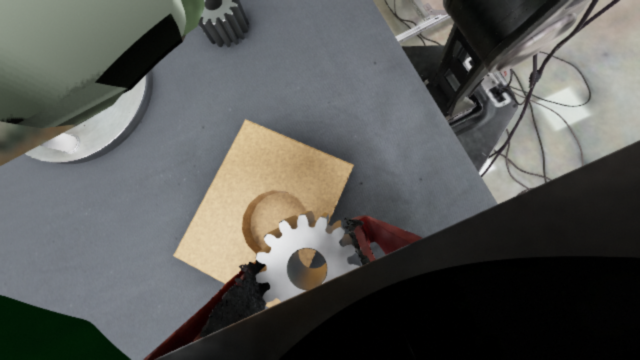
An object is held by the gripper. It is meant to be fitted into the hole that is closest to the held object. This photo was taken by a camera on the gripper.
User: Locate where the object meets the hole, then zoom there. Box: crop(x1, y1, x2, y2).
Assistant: crop(210, 110, 460, 360)
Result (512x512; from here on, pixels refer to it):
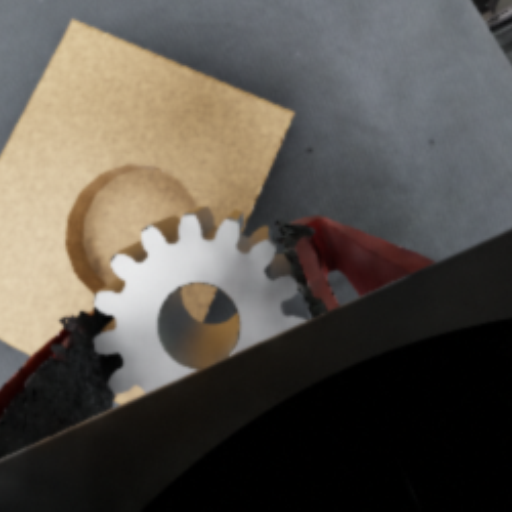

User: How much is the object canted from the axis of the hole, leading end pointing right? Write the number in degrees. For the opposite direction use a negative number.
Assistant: +1
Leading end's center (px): x=212, y=292
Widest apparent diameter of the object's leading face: 175 px
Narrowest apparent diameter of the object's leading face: 167 px

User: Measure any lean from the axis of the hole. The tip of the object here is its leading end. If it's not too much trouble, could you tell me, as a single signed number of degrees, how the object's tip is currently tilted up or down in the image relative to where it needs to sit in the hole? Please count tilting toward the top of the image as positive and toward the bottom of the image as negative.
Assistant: +4°

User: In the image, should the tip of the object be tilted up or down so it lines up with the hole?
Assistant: down

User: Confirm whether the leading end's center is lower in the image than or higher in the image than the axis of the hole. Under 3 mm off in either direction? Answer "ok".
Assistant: Lower

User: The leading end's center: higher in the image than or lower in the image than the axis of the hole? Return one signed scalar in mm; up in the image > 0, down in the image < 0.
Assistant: -12.9
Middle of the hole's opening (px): x=133, y=233
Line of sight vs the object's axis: 15 degrees
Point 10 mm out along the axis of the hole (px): x=124, y=234
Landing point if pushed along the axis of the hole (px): x=221, y=274
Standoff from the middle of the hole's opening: 32.1 mm
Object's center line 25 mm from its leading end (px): x=198, y=325
